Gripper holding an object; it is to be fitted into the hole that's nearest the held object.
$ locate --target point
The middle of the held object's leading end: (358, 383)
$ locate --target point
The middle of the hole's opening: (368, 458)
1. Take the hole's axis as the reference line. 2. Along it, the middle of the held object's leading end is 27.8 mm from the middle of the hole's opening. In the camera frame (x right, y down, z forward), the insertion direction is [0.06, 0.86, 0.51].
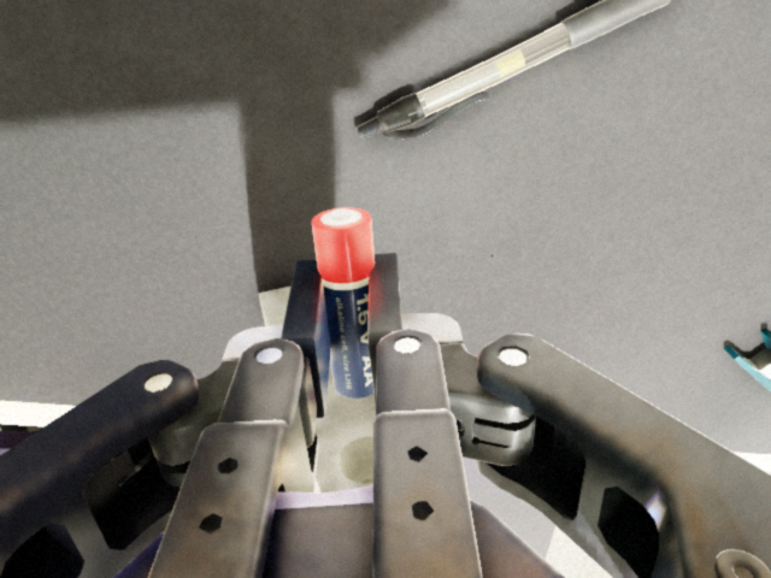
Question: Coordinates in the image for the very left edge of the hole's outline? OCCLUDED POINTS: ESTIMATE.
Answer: (338, 462)
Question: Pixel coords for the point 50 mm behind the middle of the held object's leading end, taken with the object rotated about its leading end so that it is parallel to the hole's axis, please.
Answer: (341, 217)
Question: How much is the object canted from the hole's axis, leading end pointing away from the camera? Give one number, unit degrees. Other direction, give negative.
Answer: -1
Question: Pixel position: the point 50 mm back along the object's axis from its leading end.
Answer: (341, 215)
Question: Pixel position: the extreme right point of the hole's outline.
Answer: (398, 455)
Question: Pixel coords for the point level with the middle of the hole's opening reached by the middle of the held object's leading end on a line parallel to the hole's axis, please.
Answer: (366, 454)
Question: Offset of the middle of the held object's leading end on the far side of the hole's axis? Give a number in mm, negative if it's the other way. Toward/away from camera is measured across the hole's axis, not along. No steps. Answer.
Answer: 1.9
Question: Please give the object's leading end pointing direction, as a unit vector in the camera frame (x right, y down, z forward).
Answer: [0.06, 0.87, 0.49]
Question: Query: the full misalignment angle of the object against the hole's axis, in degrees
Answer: 1 degree
